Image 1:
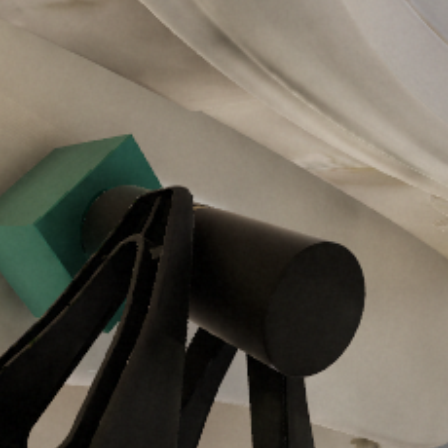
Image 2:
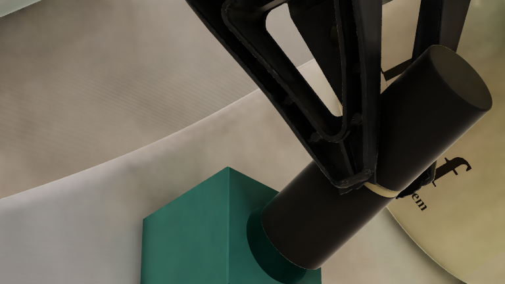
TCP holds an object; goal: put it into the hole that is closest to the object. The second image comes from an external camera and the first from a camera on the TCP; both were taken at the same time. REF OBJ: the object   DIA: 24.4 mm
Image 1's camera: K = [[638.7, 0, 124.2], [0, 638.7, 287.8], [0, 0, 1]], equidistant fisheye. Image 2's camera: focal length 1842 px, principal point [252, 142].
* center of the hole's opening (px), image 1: [118, 232]
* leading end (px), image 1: [123, 230]
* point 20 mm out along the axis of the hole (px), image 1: [167, 232]
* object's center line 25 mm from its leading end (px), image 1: [172, 250]
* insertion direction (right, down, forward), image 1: [-0.62, -0.07, 0.78]
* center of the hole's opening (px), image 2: [277, 245]
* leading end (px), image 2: [291, 237]
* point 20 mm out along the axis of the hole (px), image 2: [324, 218]
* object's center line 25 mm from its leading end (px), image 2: [346, 185]
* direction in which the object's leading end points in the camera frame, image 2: [-0.63, 0.63, 0.45]
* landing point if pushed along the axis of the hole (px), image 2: [281, 243]
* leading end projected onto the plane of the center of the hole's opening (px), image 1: [113, 230]
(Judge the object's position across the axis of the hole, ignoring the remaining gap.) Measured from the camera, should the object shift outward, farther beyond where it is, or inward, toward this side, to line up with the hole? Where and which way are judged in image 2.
Inward
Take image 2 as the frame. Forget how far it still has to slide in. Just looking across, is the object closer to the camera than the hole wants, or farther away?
farther away
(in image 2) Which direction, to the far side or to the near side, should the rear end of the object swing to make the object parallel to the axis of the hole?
near side
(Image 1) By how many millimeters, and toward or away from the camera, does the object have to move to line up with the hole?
2 mm away from the camera.
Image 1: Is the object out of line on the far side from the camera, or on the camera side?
On the camera side, 2 mm.
